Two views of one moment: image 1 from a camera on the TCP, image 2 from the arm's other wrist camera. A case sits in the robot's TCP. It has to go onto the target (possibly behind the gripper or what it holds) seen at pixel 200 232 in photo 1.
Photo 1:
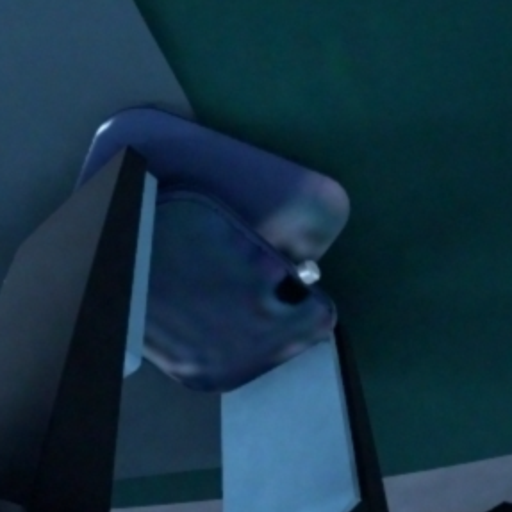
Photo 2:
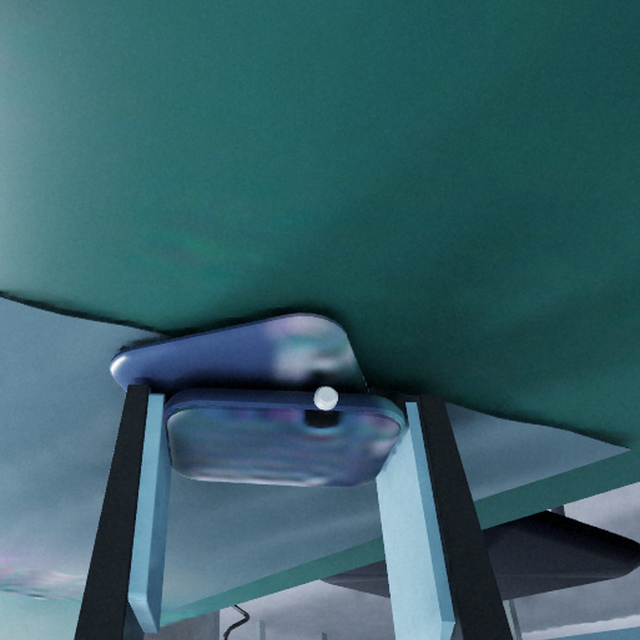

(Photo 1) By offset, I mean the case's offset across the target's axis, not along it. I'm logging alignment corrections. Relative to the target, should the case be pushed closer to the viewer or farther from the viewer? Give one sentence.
It should be pushed closer to the viewer.
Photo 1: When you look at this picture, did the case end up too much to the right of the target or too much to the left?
right
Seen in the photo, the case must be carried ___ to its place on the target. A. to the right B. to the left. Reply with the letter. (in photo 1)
B
